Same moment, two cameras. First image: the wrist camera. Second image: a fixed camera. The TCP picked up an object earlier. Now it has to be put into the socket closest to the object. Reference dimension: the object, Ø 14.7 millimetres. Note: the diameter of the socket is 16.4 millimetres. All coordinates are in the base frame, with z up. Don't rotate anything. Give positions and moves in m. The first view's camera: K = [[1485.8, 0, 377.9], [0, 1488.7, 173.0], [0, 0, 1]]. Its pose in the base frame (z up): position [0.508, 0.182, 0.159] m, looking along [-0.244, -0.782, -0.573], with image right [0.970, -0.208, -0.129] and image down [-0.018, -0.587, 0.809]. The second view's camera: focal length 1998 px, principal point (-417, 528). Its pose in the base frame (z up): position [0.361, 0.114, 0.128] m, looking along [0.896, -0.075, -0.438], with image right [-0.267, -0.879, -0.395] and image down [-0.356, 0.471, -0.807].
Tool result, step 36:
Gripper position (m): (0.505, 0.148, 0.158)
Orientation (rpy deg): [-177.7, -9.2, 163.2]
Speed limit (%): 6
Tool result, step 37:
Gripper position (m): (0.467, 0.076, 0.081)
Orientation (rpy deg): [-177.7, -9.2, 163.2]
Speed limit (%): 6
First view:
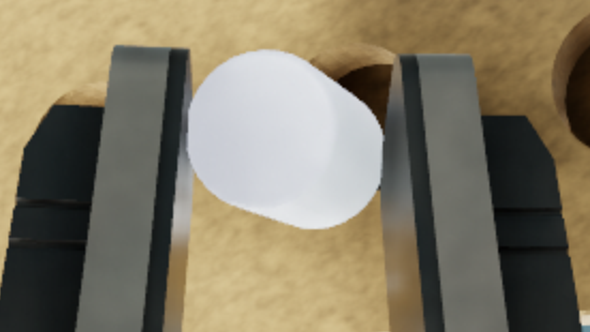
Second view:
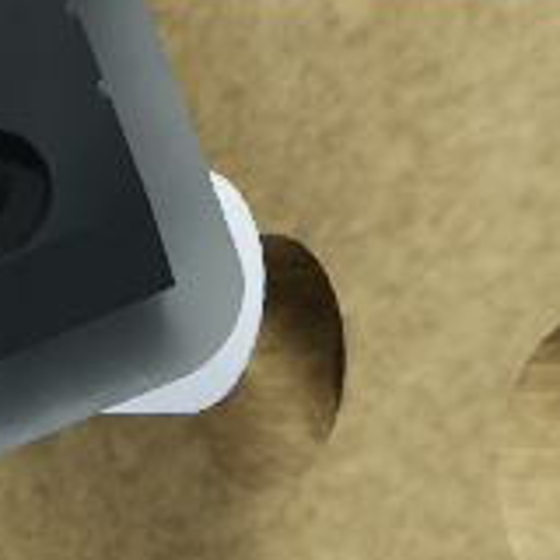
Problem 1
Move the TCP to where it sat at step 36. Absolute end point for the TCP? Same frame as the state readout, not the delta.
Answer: (0.505, 0.148, 0.158)
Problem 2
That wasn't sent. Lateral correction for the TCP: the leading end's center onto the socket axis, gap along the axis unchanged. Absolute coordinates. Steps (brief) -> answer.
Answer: Now at (0.467, 0.076, 0.081)
Move by (0.002, 0.002, -0.004)
x: 0.467 + 0.002 = 0.469
y: 0.076 + 0.002 = 0.078
z: 0.081 - 0.004 = 0.077
So: (0.469, 0.078, 0.077)
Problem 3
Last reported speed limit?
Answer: 6%
